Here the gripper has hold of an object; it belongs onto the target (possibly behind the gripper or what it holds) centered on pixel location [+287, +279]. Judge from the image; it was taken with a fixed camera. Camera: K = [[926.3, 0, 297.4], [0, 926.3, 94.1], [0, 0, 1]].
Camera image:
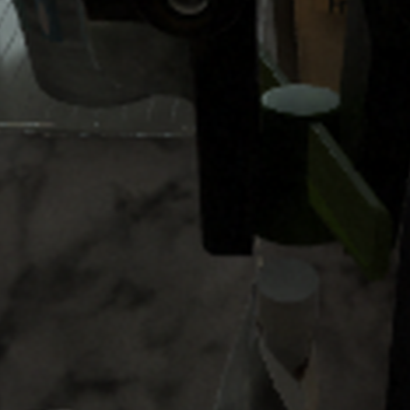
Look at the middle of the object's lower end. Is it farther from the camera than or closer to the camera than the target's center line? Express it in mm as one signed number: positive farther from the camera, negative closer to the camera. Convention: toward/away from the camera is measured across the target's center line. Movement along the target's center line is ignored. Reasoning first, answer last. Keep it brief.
Bottom at (298, 225), target at (287, 279)
Gap along the axis ≈ 10.8 mm
Pushed straight on, it lands at (297, 278)
Its miss has a component of 1.4 px farther from the camera
Scale that way ≈ 4.51 px/mm
Offset = 1.4 / 4.51 = 0.3 mm
So: 0.3
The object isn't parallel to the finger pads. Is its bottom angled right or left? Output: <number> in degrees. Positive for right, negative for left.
0
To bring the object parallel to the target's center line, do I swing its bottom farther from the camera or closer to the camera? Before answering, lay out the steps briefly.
If it were straight, the object would be seen about 49° from end-on
It's seen about 60° from end-on
Its back end leans 60 - 49 = 11° farther from the camera, so its bottom points closer to the camera
So: farther
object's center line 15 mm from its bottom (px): (302, 134)
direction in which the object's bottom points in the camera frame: [-0.03, 0.93, 0.38]
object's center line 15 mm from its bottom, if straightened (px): (300, 143)
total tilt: 10 degrees
